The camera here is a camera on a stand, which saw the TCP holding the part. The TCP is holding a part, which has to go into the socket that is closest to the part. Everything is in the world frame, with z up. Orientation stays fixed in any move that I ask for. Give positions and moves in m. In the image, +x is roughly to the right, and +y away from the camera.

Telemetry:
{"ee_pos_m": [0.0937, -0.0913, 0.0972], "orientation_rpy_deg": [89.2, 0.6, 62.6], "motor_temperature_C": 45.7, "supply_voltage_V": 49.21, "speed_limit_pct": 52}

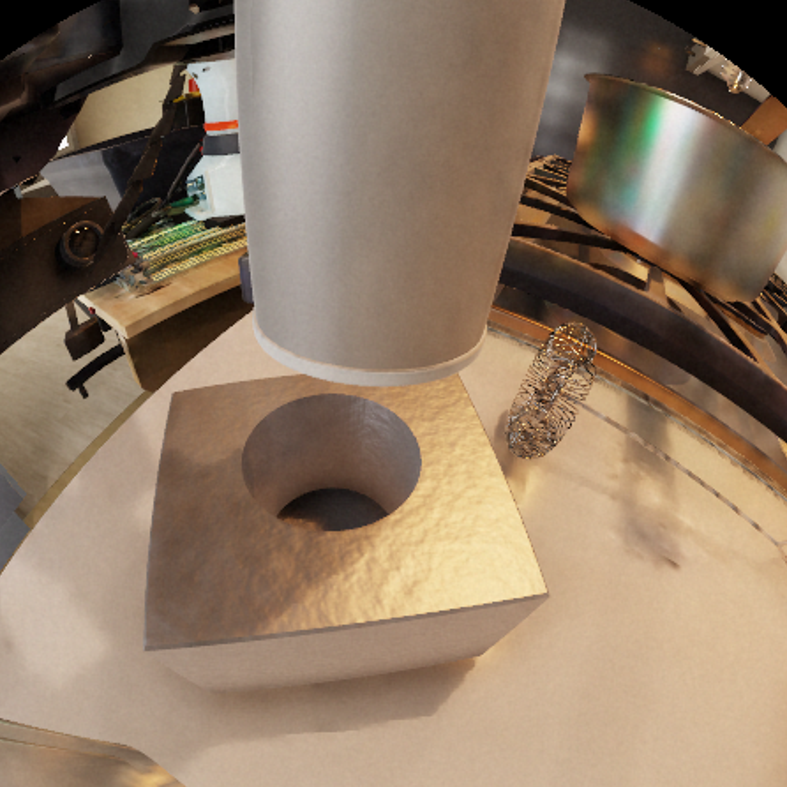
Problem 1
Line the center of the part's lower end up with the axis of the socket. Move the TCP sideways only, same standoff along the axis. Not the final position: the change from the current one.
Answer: [-0.0056, 0.0002, 0.0000]
